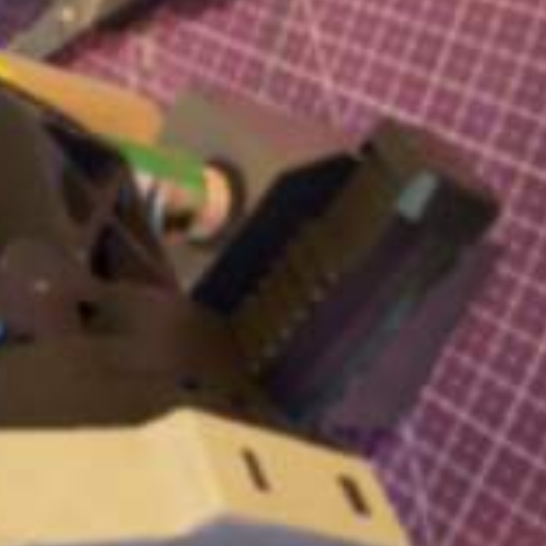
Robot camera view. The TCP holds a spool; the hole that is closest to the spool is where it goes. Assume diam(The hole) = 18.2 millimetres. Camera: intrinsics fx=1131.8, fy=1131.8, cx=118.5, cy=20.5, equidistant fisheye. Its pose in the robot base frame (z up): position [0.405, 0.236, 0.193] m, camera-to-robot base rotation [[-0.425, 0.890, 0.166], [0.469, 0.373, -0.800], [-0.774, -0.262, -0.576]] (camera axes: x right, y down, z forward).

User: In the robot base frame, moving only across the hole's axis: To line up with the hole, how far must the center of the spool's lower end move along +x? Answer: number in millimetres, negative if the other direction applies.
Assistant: -0.6
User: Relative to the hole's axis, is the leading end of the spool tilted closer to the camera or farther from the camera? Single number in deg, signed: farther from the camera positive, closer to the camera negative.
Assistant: 0
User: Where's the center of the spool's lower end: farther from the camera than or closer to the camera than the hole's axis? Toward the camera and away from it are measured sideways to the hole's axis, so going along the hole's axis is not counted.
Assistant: Farther
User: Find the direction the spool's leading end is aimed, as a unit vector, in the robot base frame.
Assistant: [-0.01, 0.00, -1.00]
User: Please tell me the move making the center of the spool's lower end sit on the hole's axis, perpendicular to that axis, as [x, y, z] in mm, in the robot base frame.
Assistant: [-0.6, 1.7, 0.0]
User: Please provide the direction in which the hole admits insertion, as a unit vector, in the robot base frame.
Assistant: [0.00, 0.00, -1.00]
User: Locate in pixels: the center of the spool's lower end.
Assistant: (204, 203)
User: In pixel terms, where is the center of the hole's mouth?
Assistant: (212, 205)
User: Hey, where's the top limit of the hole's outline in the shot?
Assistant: (223, 157)
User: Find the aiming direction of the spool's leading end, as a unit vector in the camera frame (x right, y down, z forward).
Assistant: [0.78, 0.25, 0.57]
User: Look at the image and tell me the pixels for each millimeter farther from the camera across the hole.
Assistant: 3.6
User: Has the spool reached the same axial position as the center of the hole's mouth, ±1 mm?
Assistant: Yes
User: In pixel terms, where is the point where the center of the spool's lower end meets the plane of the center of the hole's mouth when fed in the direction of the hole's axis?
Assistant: (206, 203)
